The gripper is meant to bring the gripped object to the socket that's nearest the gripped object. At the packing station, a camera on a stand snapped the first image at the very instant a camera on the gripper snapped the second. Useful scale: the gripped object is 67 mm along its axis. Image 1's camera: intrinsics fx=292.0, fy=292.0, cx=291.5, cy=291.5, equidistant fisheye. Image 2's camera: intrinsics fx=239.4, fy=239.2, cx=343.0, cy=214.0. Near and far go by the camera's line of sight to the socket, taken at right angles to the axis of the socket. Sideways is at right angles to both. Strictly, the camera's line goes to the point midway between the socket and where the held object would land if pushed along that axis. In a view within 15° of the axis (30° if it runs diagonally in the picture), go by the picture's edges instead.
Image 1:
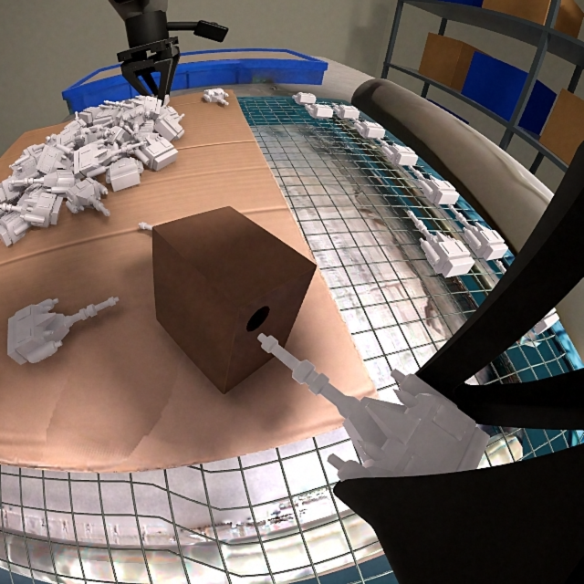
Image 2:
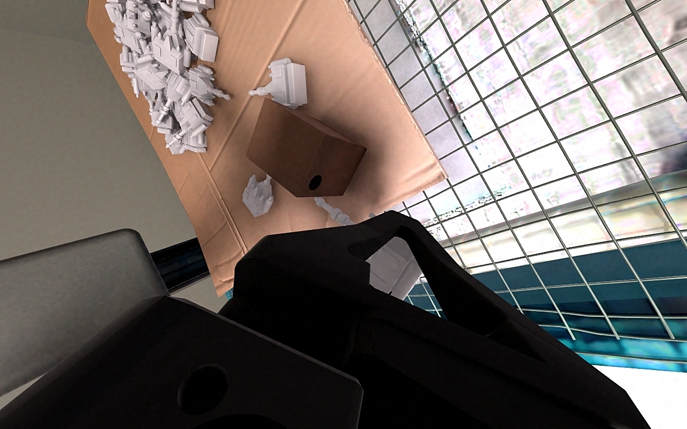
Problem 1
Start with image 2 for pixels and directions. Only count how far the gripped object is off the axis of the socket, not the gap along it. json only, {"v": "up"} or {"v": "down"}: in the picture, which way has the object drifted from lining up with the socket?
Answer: {"v": "down"}
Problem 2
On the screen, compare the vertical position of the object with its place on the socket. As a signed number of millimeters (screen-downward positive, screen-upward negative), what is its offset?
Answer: +7.0 mm
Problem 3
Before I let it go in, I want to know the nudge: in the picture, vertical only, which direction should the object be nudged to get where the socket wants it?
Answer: Up
